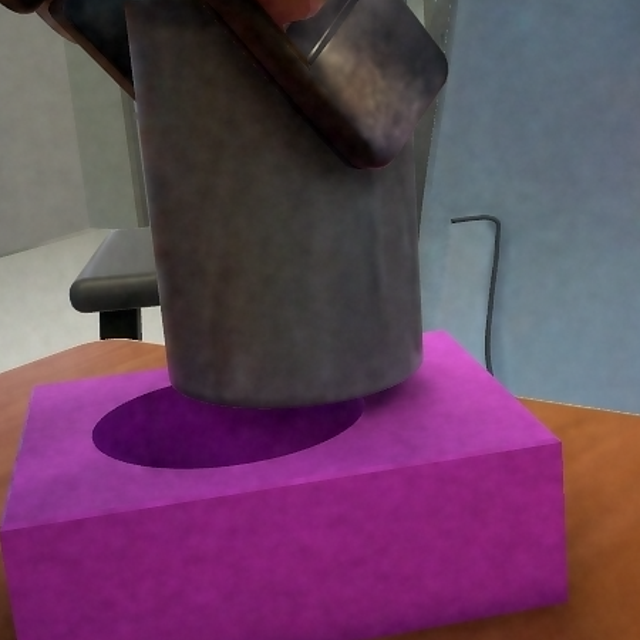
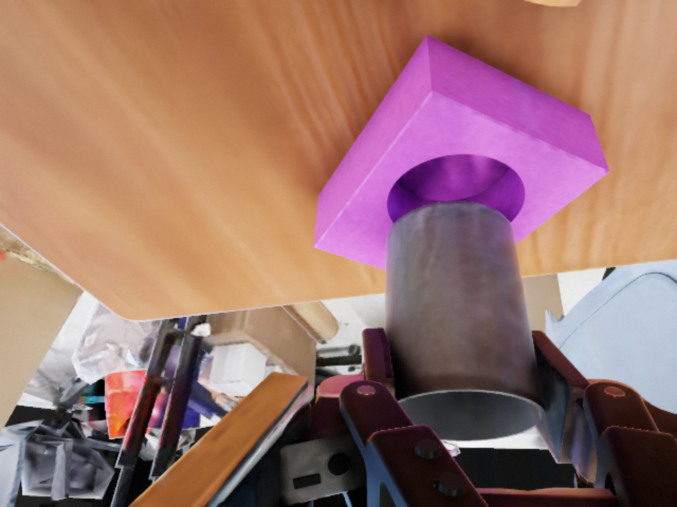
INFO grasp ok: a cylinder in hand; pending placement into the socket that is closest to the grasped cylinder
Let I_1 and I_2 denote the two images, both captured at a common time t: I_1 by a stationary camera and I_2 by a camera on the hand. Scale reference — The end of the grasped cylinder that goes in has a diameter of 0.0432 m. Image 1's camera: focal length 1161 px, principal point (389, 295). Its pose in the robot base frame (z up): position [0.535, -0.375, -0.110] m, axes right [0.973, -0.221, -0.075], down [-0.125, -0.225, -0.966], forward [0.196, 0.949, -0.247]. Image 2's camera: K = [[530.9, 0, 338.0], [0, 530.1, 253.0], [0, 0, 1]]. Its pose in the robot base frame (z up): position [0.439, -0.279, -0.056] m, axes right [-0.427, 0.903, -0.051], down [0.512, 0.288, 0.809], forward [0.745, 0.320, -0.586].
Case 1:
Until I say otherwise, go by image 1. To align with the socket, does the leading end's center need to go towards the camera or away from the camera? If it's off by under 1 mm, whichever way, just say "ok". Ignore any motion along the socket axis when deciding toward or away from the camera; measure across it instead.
Towards

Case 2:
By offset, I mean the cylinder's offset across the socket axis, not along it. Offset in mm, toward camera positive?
-7 mm

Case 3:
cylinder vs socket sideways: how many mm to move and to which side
12 mm, left

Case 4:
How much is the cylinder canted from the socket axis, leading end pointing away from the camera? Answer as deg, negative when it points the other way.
0

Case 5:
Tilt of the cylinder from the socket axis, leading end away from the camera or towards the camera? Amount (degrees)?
0°
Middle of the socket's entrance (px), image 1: (230, 415)
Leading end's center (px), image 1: (297, 366)
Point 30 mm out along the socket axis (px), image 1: (209, 235)
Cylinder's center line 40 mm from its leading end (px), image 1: (277, 130)
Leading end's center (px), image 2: (448, 240)
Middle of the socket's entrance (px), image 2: (454, 203)
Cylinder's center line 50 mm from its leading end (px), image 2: (459, 378)
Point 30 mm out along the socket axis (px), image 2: (462, 280)
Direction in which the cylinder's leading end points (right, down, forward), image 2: [0.06, -0.82, 0.57]
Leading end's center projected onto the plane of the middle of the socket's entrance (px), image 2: (447, 230)
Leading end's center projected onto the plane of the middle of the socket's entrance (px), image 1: (300, 393)
